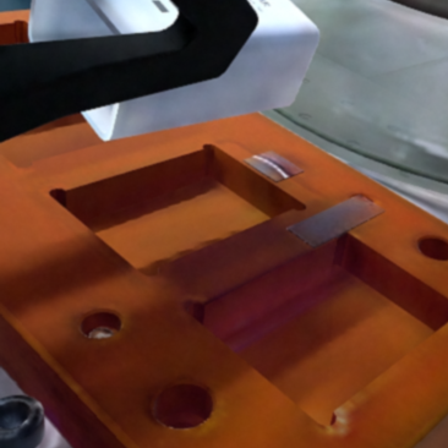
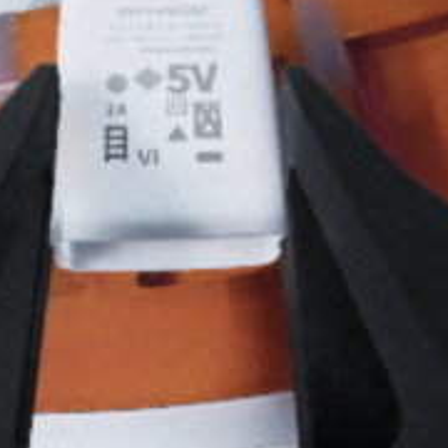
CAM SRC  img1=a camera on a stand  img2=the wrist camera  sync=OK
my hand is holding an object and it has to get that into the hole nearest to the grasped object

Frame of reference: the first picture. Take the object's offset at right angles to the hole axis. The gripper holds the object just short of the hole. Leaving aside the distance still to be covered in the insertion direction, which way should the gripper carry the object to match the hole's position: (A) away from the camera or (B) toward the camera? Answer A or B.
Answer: B
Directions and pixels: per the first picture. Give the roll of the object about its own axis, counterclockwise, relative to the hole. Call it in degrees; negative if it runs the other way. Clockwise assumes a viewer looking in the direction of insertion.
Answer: -3.9
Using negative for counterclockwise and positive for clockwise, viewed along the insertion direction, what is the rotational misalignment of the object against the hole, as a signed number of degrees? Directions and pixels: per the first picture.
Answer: +3.9°
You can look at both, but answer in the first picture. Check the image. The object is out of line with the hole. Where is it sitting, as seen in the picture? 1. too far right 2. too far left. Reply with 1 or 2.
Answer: 2
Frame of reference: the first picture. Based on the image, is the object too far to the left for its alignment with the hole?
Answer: Yes
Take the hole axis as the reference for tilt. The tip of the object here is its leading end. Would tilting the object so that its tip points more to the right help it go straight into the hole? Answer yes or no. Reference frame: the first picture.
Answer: yes
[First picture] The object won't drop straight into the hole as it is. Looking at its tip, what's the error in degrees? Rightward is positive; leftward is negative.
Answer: -9.8°
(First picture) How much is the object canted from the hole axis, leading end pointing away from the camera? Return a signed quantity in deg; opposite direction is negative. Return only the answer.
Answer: 11.3
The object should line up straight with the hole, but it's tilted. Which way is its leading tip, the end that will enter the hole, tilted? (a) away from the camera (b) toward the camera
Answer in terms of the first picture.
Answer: a
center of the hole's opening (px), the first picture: (183, 199)
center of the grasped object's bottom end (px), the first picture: (168, 78)
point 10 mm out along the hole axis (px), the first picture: (186, 164)
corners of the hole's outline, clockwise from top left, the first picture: (44, 192), (211, 142), (309, 206), (146, 278)
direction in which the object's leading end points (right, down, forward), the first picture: [-0.40, 0.71, 0.58]
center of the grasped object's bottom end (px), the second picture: (163, 143)
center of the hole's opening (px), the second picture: (215, 169)
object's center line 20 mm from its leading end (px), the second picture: (165, 98)
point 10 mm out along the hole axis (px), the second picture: (207, 156)
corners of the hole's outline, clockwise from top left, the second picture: (119, 86), (286, 52), (326, 259), (137, 290)
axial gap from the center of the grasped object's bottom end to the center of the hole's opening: 30.3 mm
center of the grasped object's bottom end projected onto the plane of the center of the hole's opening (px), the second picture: (196, 185)
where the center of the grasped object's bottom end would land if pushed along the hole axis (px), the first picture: (163, 194)
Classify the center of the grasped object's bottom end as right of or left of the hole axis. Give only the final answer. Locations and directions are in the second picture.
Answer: left
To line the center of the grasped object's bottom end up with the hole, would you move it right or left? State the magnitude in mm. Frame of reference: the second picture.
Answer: right, 4.1 mm
